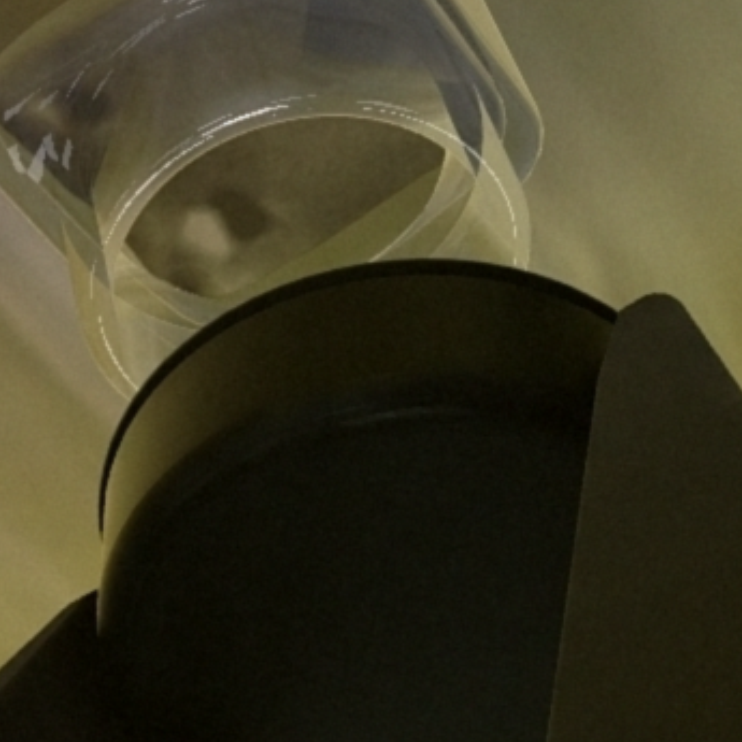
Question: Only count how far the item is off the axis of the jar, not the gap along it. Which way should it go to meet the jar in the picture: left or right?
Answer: Left
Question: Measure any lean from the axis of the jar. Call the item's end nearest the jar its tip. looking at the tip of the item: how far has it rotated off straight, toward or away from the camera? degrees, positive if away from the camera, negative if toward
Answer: +7°
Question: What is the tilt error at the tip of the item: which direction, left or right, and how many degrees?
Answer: Right, 8°
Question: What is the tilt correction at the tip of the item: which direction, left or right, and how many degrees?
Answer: Left, 8°
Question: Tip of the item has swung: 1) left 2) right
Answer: 2
